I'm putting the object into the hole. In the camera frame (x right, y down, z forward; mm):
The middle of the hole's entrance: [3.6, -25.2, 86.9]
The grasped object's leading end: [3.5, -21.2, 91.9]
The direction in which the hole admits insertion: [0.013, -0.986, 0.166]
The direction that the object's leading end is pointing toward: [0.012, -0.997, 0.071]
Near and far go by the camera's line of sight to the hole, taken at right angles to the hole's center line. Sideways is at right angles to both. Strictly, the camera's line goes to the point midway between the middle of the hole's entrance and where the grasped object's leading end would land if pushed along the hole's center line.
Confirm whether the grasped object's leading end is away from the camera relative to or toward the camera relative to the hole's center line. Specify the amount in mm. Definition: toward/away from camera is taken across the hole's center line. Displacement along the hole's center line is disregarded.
Away, 6 mm
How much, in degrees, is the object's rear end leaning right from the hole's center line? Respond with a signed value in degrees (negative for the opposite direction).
-0.1
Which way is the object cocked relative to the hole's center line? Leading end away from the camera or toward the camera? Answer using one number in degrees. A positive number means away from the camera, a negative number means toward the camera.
-5.5
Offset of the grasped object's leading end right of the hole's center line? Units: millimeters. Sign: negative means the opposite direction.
0
